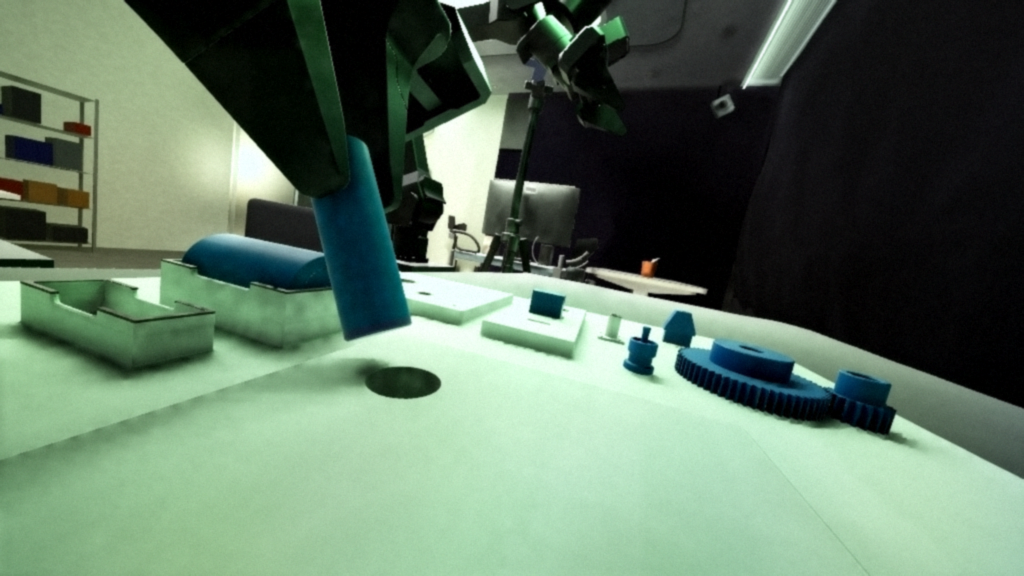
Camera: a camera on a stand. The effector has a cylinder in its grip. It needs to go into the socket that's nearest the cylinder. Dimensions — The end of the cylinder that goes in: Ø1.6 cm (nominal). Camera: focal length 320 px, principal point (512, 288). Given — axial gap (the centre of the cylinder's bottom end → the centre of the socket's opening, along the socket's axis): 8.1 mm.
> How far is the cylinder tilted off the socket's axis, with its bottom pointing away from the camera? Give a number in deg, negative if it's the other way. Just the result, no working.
-19
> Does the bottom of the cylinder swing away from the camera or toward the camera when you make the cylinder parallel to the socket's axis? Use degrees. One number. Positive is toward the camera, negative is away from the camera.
-19
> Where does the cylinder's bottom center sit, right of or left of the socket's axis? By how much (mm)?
left, 7.0 mm
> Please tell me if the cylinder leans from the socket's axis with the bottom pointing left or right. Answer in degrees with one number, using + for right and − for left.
+20
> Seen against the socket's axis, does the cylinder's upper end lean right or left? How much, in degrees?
left, 20 degrees
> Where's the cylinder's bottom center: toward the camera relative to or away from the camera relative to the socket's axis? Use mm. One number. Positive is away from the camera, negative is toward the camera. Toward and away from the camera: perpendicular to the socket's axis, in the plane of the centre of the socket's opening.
+9.2
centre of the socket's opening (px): (404, 380)
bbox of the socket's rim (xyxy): [365, 366, 440, 398]
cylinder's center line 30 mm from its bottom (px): (352, 219)
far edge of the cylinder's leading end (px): (384, 333)
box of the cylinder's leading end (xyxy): [344, 324, 412, 342]
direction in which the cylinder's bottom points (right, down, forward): [0.26, 0.96, -0.07]
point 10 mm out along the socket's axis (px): (410, 339)
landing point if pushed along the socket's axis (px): (376, 363)
